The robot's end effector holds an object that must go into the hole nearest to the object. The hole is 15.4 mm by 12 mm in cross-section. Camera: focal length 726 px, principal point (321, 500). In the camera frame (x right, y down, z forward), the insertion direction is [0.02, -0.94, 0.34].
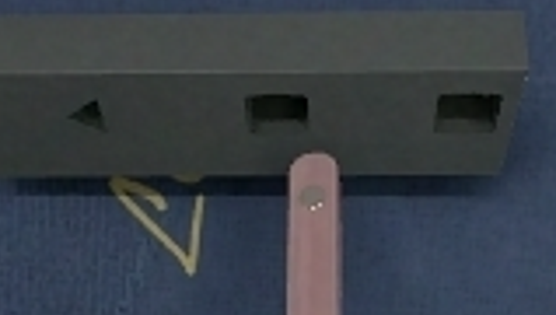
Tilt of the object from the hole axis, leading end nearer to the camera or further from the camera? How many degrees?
nearer, 2°
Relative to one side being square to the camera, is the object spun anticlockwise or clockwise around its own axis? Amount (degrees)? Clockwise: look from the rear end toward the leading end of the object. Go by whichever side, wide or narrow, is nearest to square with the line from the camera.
anticlockwise, 8°
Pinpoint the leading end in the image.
(315, 163)
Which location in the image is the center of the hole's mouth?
(277, 115)
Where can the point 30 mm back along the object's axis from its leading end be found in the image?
(314, 269)
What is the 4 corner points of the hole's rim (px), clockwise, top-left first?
(243, 94), (307, 94), (309, 135), (249, 135)
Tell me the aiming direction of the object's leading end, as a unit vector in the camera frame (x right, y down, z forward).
[0.01, -0.95, 0.31]
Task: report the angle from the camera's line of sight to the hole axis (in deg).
42°
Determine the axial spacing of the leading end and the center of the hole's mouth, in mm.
14 mm
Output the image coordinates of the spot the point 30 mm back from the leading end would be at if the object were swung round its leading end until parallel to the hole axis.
(312, 267)
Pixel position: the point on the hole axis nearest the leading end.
(275, 161)
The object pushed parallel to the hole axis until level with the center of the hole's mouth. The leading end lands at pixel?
(316, 117)
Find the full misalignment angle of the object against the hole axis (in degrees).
2°
